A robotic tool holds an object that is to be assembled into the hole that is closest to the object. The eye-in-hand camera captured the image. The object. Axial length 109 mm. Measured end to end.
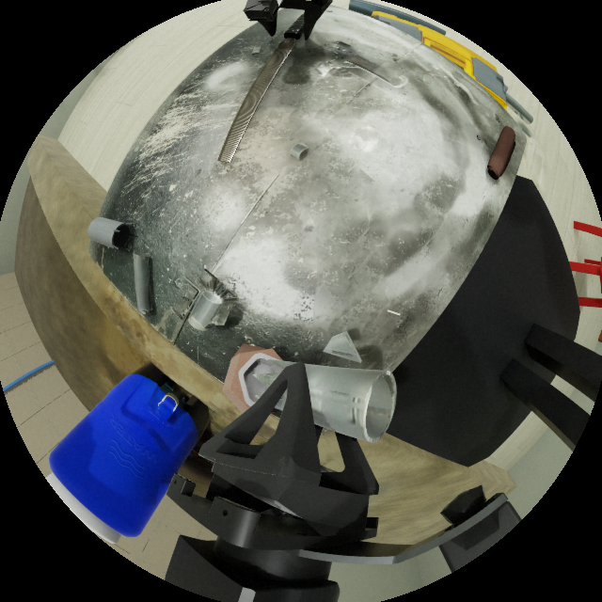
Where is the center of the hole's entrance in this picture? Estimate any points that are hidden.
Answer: (264, 381)
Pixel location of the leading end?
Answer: (269, 380)
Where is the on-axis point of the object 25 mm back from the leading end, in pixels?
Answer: (285, 385)
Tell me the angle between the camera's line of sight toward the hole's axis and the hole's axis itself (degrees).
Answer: 26
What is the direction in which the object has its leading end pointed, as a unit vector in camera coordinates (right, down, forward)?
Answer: [-0.63, 0.14, 0.76]
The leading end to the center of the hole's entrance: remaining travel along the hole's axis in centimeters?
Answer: 0.81 cm
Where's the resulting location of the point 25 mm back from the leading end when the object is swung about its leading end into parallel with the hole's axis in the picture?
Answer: (283, 376)
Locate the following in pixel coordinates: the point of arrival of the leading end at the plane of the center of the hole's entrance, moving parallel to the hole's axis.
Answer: (265, 381)
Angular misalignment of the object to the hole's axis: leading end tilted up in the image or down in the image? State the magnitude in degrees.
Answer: 17° up
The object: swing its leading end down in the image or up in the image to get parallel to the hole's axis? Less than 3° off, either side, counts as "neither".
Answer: Down
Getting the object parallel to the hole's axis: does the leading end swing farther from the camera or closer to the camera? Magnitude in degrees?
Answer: 1° farther
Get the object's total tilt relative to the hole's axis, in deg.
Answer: 17
